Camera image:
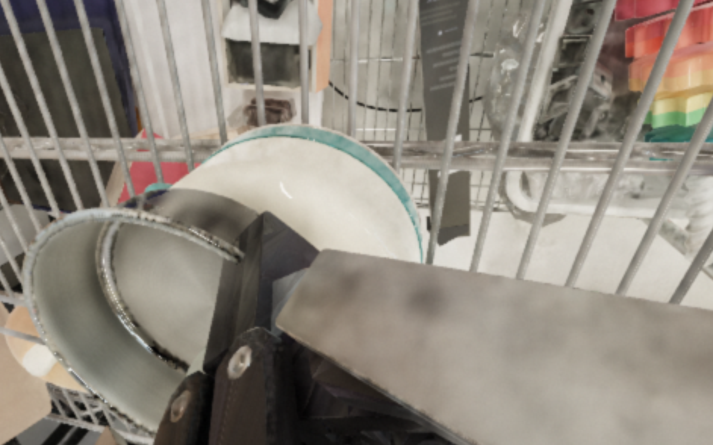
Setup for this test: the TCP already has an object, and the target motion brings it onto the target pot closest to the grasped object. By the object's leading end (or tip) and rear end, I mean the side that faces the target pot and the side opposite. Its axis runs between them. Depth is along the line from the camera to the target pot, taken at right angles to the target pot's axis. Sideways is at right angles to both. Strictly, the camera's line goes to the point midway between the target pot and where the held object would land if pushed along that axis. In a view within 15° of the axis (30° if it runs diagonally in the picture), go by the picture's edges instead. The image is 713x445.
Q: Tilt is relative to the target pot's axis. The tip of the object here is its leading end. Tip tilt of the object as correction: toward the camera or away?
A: As correction, the tip should be tilted 3° away from the camera.
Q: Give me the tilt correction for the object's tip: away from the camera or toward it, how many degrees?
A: Away from the camera, 3°
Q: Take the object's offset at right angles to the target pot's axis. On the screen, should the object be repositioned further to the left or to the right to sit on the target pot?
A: It should be repositioned further to the right.
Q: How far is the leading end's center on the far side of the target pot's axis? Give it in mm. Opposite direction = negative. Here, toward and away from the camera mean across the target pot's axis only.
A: -10
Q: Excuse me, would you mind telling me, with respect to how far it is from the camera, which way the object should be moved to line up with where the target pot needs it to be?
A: Farther from the camera
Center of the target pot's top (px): (261, 320)
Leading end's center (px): (215, 302)
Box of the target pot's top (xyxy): [137, 189, 404, 411]
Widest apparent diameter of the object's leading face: 252 px
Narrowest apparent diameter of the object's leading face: 170 px
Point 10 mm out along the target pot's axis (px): (253, 337)
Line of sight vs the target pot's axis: 45°
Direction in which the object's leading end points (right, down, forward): [0.30, -0.56, 0.78]
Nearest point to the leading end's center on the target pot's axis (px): (249, 344)
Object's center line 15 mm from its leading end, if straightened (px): (195, 330)
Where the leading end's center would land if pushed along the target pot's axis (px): (230, 280)
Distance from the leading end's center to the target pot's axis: 21 mm
